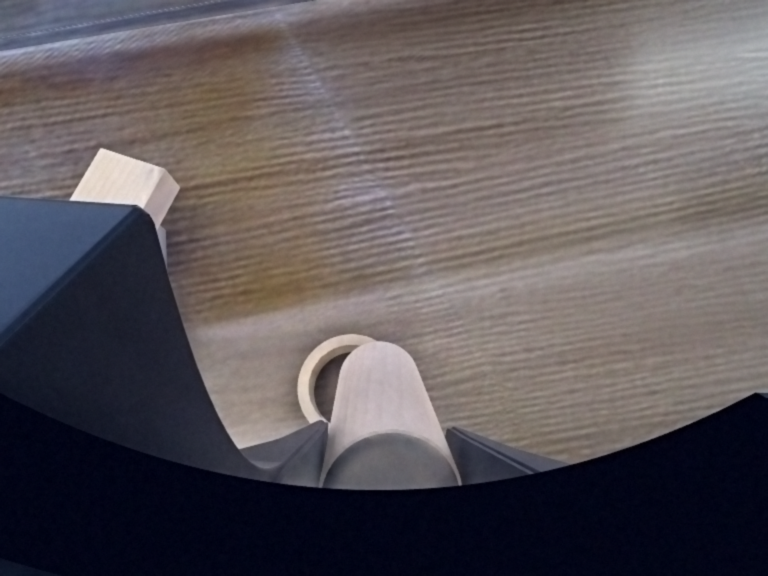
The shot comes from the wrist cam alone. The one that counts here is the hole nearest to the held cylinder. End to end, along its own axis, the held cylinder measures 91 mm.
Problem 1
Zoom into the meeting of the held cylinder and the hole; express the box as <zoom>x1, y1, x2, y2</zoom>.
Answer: <zoom>150, 140, 520, 510</zoom>
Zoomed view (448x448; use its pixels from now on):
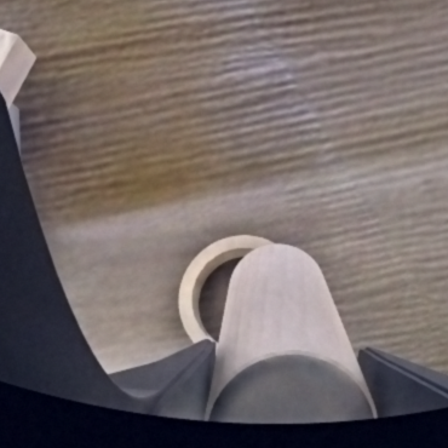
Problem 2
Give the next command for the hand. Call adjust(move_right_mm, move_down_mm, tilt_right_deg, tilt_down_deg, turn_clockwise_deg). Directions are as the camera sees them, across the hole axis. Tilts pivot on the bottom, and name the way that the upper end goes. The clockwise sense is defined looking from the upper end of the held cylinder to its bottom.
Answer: adjust(-11.6, 0.6, -3, -23, 0)
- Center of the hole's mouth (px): (242, 297)
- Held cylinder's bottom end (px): (277, 291)
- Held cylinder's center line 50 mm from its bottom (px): (282, 349)
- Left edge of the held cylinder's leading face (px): (228, 292)
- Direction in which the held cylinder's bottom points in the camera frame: [-0.03, -0.10, 0.99]
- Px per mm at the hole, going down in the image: 3.1
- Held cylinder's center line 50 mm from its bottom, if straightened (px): (272, 262)
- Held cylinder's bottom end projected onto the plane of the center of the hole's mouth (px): (277, 295)
